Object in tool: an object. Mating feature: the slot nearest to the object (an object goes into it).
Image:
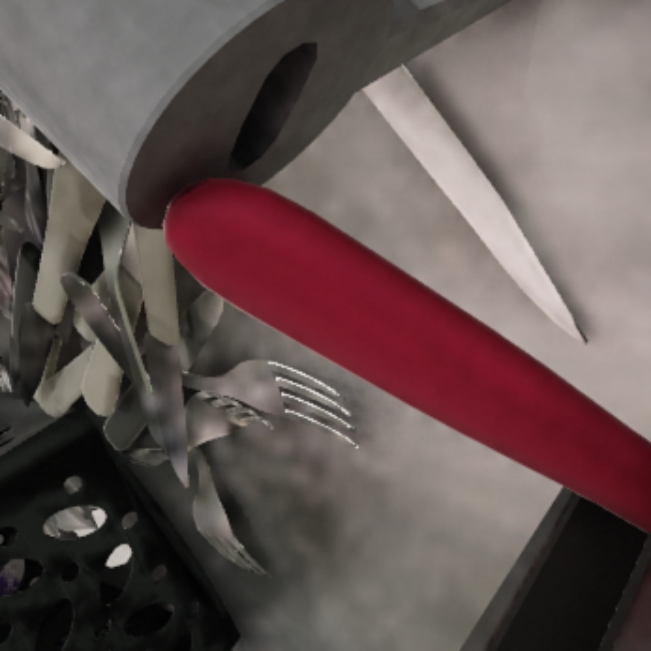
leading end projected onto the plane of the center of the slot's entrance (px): (165, 195)
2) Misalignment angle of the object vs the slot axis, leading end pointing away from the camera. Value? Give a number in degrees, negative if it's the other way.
-17
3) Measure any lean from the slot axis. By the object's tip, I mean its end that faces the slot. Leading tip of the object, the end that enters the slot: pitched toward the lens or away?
Toward the lens
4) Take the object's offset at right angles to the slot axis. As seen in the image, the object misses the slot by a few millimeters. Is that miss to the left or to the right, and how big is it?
To the left, 15.4 mm
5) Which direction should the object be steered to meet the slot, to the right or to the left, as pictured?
It should be steered to the right.
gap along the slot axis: 0.9 mm
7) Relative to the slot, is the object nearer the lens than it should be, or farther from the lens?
Nearer
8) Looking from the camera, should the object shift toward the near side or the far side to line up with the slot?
Far side
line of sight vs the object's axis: 86°
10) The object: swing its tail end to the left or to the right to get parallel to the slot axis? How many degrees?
left, 14°
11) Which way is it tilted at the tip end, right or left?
left
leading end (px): (170, 201)
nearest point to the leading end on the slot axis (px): (276, 117)
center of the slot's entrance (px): (271, 111)
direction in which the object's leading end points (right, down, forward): [-0.79, -0.52, -0.32]
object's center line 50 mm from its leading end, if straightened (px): (479, 517)
